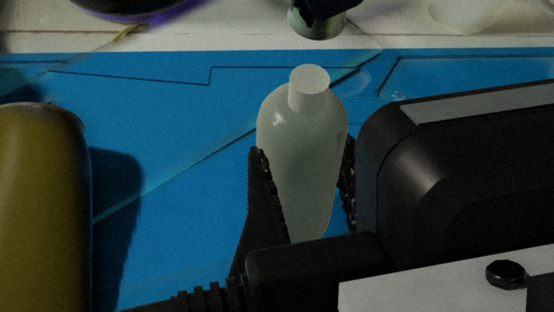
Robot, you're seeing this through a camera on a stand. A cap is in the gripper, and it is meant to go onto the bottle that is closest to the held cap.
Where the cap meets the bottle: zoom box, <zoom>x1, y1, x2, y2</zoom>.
<zoom>230, 10, 380, 160</zoom>
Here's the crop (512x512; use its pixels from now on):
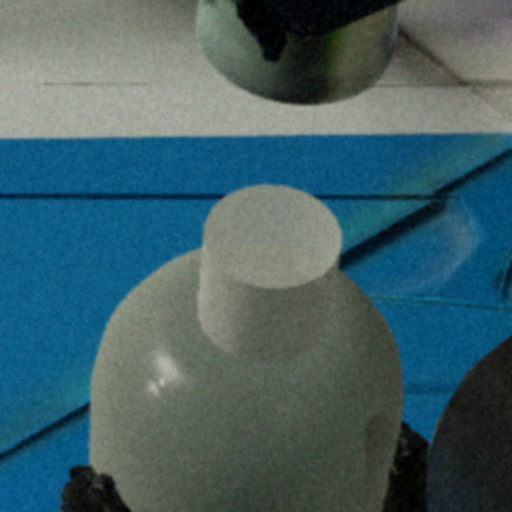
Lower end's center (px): (295, 37)
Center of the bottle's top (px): (272, 235)
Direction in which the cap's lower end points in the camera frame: [-0.08, 0.61, 0.79]
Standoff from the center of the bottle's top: 15.2 mm
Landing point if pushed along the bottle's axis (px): (278, 180)

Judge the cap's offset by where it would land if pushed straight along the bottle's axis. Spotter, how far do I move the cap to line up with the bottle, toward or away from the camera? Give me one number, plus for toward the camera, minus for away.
+5.9 mm

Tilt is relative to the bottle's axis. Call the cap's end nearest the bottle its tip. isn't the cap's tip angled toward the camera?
yes

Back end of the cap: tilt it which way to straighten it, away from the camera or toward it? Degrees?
Toward the camera, 3°
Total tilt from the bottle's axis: 4 degrees
